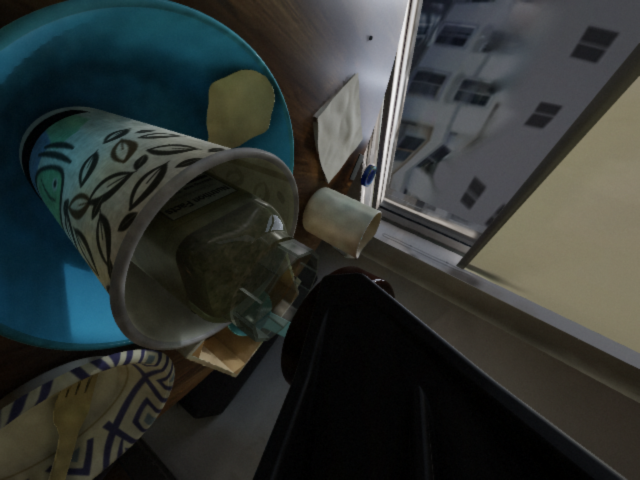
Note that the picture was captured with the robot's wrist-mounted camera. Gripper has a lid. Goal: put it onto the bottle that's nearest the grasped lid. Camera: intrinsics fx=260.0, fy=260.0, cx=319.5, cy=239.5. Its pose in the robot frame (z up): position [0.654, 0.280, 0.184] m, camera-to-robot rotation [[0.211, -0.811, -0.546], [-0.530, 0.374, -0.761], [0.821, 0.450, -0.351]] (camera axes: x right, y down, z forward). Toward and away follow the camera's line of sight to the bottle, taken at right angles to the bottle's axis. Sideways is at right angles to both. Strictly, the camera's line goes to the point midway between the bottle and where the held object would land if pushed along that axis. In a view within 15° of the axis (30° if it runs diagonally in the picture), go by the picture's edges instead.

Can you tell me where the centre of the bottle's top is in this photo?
(290, 296)
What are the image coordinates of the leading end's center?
(331, 326)
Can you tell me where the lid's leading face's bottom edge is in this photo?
(295, 386)
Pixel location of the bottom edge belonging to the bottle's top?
(259, 342)
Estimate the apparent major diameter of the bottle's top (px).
107
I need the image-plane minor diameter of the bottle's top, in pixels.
36
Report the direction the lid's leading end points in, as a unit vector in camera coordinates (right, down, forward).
[-0.71, -0.29, 0.64]
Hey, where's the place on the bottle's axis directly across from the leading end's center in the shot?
(332, 325)
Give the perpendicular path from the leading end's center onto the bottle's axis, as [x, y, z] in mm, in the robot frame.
[0.1, -0.7, 0.0]
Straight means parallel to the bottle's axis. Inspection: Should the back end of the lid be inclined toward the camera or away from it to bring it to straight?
The back end should be inclined 20° away from the camera.
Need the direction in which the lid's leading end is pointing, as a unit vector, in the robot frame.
[-0.26, -0.22, -0.94]
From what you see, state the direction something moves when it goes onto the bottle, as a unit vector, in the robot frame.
[0.00, 0.00, -1.00]
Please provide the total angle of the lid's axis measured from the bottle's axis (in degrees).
20
